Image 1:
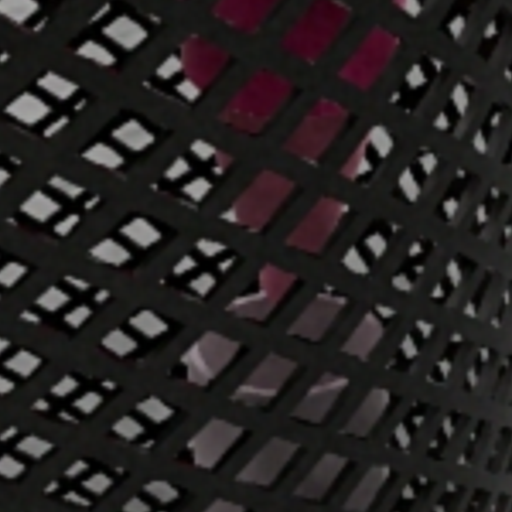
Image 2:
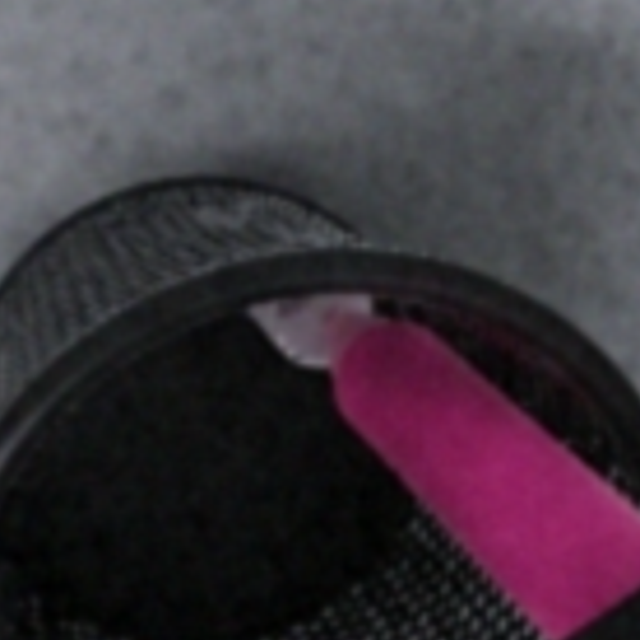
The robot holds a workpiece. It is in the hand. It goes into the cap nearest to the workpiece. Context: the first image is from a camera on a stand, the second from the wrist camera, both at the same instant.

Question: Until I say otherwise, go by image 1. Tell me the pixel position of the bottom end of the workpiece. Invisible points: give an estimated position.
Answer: (285, 297)

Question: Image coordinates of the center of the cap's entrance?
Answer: (286, 340)

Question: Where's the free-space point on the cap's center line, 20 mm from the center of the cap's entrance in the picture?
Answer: (277, 115)

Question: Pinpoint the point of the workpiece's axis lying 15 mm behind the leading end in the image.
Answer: (288, 144)

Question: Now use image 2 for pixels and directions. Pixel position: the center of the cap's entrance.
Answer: (323, 313)

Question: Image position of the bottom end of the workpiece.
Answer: (330, 318)

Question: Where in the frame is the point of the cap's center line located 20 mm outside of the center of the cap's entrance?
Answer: (357, 344)

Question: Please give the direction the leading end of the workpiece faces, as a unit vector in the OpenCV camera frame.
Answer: [-0.38, -0.32, 0.87]

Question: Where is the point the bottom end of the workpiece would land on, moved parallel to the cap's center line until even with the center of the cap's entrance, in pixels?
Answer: (323, 312)

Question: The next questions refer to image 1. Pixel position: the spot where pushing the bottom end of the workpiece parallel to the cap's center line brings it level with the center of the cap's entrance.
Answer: (287, 339)

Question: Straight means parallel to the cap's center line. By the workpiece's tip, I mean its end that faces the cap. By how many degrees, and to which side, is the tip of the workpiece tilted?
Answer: 2.4° to the left

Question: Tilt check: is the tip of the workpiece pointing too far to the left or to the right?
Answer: left

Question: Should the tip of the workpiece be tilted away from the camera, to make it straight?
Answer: No
